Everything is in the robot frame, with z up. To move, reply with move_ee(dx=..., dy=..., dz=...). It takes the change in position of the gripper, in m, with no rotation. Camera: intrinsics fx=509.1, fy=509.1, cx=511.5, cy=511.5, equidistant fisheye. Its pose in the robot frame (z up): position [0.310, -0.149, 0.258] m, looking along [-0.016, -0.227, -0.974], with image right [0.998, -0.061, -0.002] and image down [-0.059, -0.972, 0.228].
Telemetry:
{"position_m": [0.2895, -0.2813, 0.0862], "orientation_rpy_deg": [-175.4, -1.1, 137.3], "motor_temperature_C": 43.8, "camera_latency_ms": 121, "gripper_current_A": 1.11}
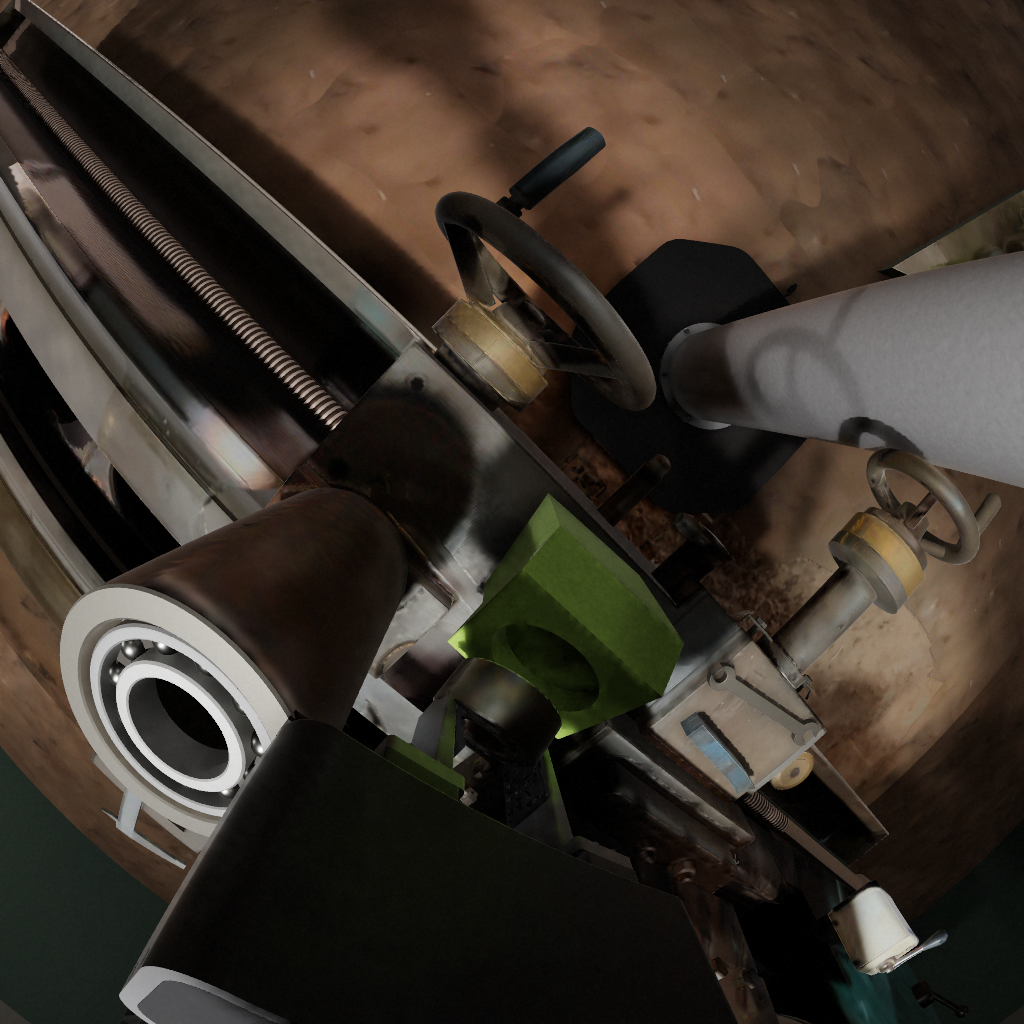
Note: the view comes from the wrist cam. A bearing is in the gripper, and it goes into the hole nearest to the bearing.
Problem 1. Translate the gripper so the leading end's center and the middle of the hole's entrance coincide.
move_ee(dx=0.0144, dy=0.0006, dz=-0.0180)

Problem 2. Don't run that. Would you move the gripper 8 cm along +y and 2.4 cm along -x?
move_ee(dx=-0.0240, dy=0.0800, dz=0.0000)
